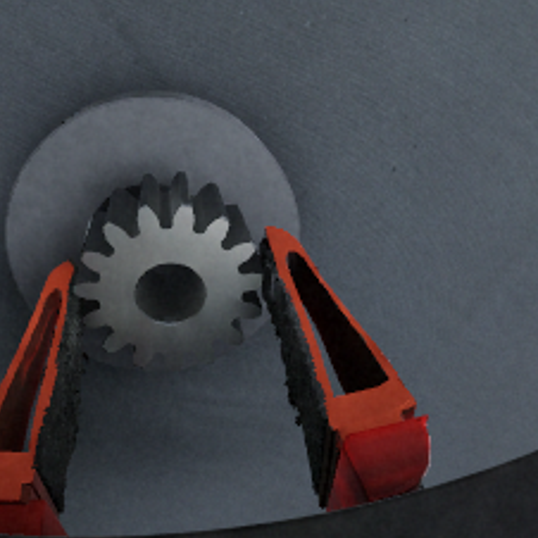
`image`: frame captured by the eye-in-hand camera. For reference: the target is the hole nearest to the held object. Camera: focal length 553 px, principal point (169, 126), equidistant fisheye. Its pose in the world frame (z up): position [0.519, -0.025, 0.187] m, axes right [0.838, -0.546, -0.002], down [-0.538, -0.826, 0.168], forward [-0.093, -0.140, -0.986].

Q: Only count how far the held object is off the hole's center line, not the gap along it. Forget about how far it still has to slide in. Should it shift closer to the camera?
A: No

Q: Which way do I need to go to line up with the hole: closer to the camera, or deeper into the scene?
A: Deeper into the scene.

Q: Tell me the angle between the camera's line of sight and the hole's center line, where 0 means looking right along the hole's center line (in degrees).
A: 22.4 deg

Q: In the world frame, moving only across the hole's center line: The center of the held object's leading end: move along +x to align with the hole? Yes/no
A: No

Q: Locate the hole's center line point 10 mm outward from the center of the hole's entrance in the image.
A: (150, 260)

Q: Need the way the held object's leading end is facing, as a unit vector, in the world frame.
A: [0.00, 0.03, -1.00]

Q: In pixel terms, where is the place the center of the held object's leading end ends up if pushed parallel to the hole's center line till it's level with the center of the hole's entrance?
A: (168, 208)

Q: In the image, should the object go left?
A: Yes

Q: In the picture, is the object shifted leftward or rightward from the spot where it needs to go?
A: It's shifted rightward.

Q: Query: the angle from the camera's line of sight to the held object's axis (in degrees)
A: 23.8 deg

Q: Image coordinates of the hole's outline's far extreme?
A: (148, 307)

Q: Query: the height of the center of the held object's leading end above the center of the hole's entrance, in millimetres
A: 34 mm

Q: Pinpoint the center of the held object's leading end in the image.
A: (168, 248)

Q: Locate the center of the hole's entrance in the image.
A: (151, 248)

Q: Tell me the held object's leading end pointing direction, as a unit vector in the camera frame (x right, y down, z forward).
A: [-0.02, -0.19, 0.98]

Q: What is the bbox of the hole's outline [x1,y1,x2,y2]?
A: [84, 184, 217, 306]

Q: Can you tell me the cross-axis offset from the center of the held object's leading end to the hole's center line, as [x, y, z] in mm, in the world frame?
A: [-12.2, -8.3, 0.0]

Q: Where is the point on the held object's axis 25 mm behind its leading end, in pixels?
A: (170, 294)

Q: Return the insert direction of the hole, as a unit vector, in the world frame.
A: [0.00, 0.00, -1.00]
